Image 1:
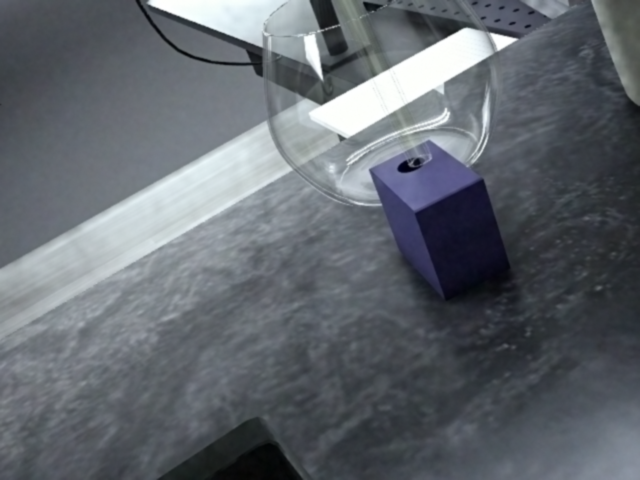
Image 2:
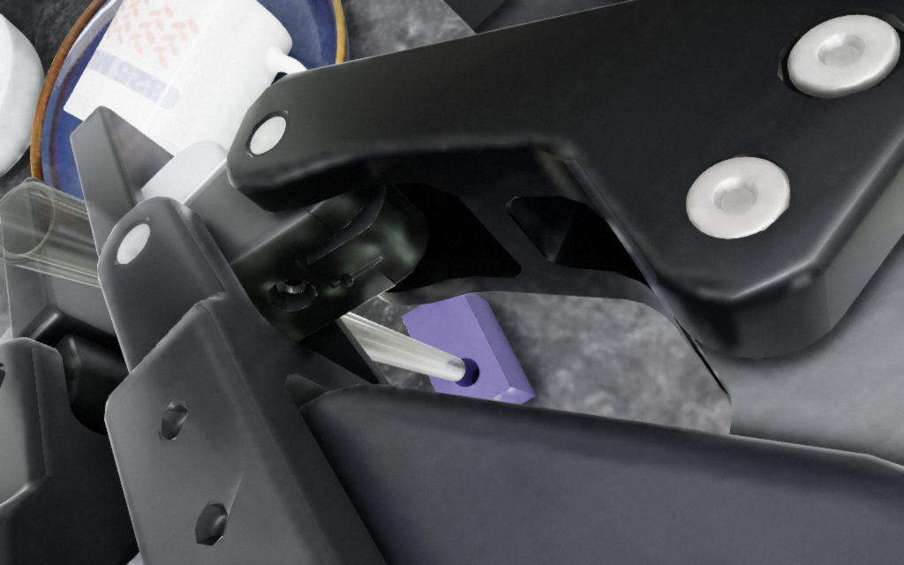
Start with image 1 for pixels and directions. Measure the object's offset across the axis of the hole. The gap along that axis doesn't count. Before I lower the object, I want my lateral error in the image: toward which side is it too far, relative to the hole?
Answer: The right.
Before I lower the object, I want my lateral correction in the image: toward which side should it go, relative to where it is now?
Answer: The left.
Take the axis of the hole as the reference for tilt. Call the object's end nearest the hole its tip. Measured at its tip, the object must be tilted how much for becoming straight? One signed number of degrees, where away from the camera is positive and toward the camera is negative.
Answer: +3°
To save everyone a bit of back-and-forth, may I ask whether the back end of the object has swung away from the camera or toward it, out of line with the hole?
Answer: Away
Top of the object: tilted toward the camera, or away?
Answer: Away
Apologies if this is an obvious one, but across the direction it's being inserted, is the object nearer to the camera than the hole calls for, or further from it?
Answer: nearer
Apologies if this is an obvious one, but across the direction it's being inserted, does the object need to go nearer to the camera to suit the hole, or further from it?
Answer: further
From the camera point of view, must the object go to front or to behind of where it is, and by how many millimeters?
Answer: To behind, 2.2 mm
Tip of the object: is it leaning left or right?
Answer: Right.
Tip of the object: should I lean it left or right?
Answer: Left.
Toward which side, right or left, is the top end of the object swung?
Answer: left
